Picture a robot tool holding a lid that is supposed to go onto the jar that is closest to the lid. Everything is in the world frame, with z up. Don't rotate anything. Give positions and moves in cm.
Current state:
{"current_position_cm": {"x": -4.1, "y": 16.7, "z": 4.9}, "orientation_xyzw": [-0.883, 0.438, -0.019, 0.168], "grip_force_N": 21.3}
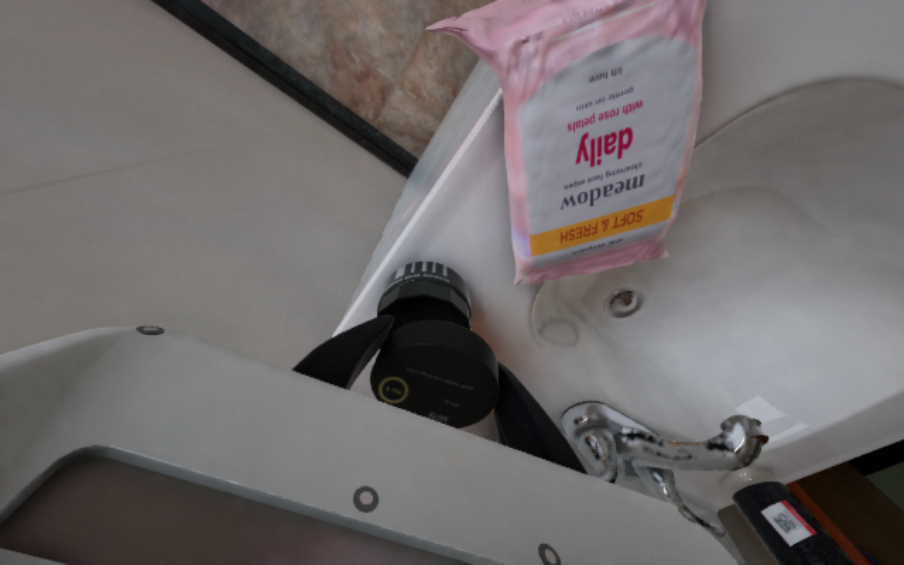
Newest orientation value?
[-0.883, 0.438, -0.019, 0.168]
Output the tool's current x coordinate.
-4.1 cm
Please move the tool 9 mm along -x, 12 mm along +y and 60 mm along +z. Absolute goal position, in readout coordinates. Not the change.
{"x": -5.0, "y": 17.9, "z": 10.9}
